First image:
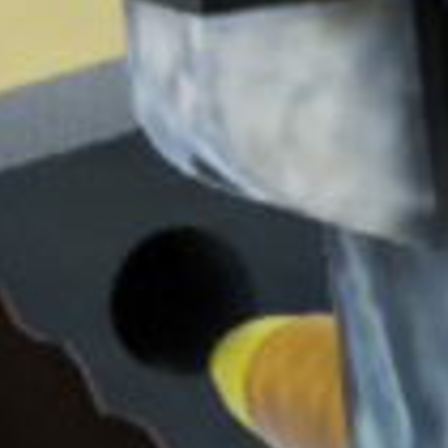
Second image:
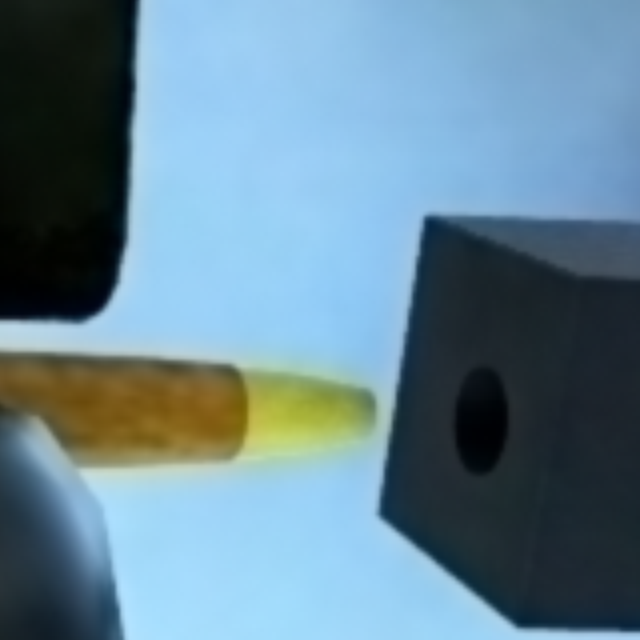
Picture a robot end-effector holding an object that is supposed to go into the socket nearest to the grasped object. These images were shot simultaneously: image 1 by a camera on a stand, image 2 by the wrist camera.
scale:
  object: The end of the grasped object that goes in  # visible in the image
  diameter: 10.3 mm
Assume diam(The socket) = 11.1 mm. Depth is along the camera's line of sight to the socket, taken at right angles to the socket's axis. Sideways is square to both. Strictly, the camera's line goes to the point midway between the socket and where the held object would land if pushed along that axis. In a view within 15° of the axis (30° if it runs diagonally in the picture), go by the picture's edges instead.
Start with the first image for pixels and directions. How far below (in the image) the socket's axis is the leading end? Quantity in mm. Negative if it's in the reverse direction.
2.5
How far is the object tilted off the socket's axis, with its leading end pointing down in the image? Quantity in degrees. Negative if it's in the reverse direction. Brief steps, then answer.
Leading end at (243, 363)
10 mm back along its center line: (289, 379)
If it were straight, that would be at (287, 382)
The difference has a component of 4.1 px up in the image
At about 14.42 px/mm, that's 4.1 / 14.42 = 0.3 mm
Its back end leans asin(0.3 / 10) = 2° that way, so its leading end points down in the image
Final answer: 2
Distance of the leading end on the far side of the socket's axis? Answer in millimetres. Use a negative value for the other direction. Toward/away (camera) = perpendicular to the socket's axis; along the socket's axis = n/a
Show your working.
The first image: leading end at (243, 363), socket at (183, 301)
The second image: leading end at (370, 413), socket at (480, 420)
Let g be the gap along the axis, d the offset away from the first image's camera, and s the offset downward in the first image
s ≈ 2.5 mm
In the first image it looks 5.6 mm out along the axis: 0.32 g + 0.95 d - 0.01 s = 5.6
In the second image it looks 10.3 mm out along the axis: 0.89 g + 0.36 d + 0.26 s = 10.3
Solving: g = 9.8 mm, d = 2.6 mm
Final answer: 2.6
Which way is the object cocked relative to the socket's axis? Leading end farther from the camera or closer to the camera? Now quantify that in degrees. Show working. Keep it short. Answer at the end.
Leading end at (243, 363)
10 mm back along its center line: (289, 379)
If it were straight, that would be at (287, 382)
The difference has a component of 0.6 px farther from the camera
At about 13.55 px/mm, that's 0.6 / 13.55 = 0.0 mm
Its back end leans asin(0.0 / 10) = 0° that way
Final answer: 0°
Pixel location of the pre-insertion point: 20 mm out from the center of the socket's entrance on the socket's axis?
(268, 336)
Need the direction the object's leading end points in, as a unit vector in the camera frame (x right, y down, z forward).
[-0.30, -0.05, 0.95]
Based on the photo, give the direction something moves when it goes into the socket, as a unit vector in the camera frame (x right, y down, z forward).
[-0.28, -0.07, 0.96]
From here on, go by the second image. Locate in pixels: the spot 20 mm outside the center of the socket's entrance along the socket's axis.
(285, 414)
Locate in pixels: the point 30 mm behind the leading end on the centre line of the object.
(81, 412)
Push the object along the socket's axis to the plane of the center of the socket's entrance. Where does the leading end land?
(463, 416)
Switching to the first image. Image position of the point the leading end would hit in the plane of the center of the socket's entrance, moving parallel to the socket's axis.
(202, 346)
